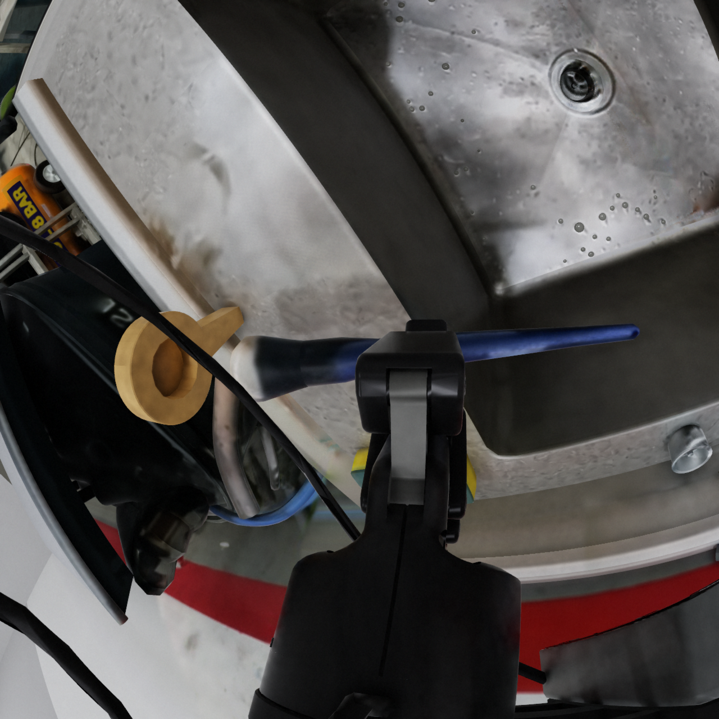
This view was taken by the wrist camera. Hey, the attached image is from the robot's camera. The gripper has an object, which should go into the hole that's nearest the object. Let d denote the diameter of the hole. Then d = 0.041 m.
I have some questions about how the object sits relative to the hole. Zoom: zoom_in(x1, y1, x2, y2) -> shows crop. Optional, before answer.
zoom_in(110, 200, 400, 490)
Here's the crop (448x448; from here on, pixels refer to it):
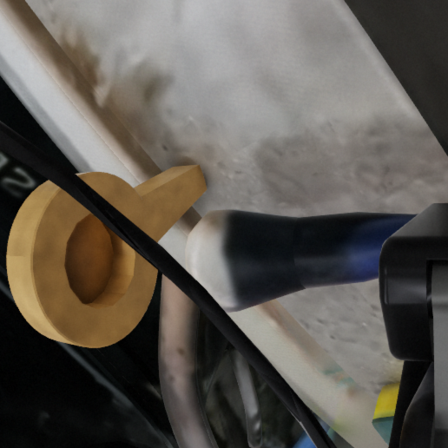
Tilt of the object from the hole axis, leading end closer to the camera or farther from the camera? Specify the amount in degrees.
11° closer
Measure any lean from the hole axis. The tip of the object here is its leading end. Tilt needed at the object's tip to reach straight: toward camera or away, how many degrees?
Away, 11°
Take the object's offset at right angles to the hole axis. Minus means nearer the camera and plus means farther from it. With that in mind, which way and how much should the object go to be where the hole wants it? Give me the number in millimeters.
-11.8 mm
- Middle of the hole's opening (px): [101, 260]
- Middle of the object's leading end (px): [203, 262]
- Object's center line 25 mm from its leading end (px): [262, 257]
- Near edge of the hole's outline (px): [64, 258]
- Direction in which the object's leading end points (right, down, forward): [-0.99, 0.10, 0.14]
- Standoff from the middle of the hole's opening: 46.5 mm
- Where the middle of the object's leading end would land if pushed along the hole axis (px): [121, 258]
